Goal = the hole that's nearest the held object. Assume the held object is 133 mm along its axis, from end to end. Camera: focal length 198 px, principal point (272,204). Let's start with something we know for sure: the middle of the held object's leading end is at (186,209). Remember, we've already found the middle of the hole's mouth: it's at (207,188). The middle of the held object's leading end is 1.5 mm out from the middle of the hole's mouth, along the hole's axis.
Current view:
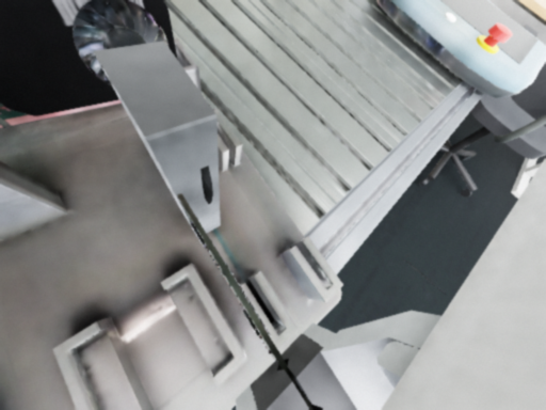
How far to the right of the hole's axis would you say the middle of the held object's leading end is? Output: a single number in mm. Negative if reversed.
-11.0
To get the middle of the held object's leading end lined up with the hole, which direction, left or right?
right
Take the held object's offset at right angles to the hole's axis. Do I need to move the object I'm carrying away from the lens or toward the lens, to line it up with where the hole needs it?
I need to move it toward the lens.
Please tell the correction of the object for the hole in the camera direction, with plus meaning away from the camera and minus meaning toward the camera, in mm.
-5.0 mm
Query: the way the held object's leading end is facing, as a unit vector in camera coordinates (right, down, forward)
[-0.57, -0.81, 0.17]
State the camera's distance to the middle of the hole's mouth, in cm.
8.2 cm
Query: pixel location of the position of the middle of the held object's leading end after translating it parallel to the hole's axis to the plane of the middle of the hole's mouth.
(184,206)
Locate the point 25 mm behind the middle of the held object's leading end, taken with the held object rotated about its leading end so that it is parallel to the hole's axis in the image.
(219,263)
